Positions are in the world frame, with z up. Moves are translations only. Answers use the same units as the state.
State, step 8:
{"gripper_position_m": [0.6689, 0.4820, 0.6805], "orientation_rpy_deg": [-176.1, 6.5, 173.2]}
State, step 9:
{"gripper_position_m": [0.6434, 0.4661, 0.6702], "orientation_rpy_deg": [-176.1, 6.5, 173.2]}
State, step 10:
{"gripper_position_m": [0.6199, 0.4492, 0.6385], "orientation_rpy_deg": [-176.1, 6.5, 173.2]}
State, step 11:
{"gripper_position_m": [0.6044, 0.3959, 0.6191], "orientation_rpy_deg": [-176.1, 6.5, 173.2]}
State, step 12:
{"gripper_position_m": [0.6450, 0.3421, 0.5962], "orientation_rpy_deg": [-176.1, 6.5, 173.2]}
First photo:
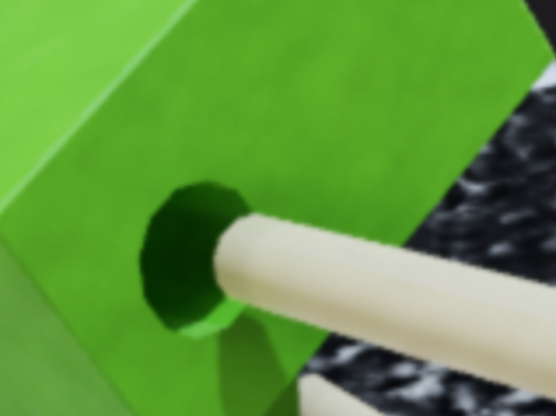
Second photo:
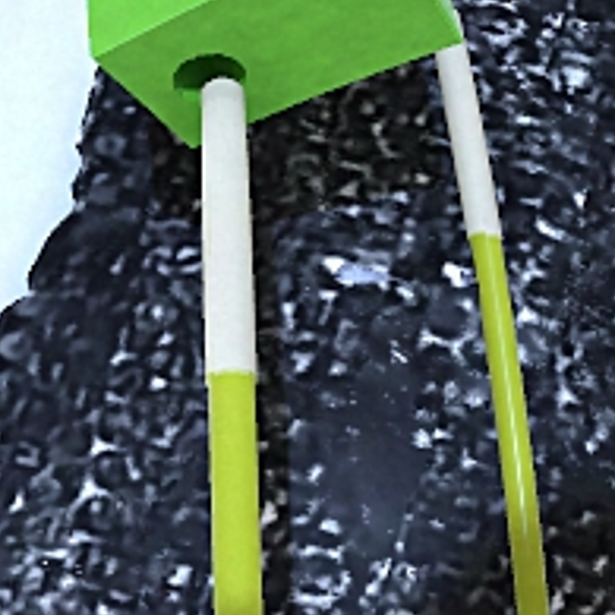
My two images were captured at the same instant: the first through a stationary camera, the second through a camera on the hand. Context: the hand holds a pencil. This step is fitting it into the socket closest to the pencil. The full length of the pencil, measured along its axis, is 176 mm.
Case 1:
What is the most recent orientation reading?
[-176.1, 6.5, 173.2]
